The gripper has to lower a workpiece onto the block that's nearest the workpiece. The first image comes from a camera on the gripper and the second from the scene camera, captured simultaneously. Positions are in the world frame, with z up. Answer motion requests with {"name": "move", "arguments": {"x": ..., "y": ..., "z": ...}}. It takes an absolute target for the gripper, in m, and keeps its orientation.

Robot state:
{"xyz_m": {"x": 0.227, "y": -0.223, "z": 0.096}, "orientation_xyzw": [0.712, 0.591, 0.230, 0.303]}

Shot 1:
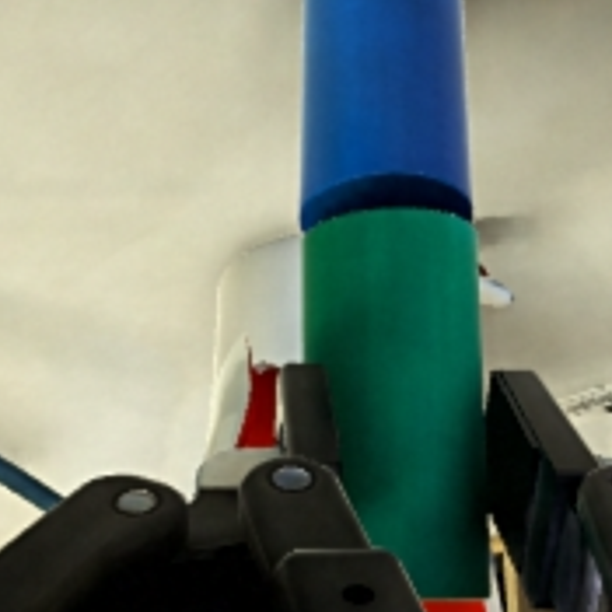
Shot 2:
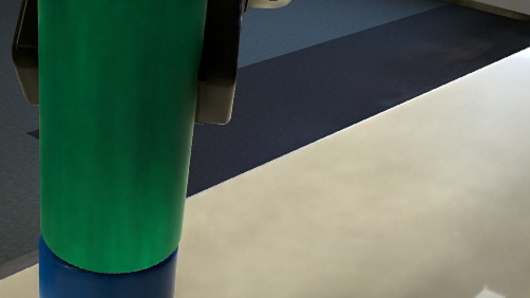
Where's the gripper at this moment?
{"x": 0.227, "y": -0.223, "z": 0.096}
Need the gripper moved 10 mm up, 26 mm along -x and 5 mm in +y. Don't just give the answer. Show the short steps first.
Now at {"x": 0.227, "y": -0.223, "z": 0.096}
Move by {"x": -0.026, "y": 0.005, "z": 0.010}
x: 0.227 - 0.026 = 0.201
y: -0.223 + 0.005 = -0.218
z: 0.096 + 0.010 = 0.106
=> {"name": "move", "arguments": {"x": 0.201, "y": -0.218, "z": 0.106}}
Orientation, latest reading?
[0.712, 0.591, 0.230, 0.303]
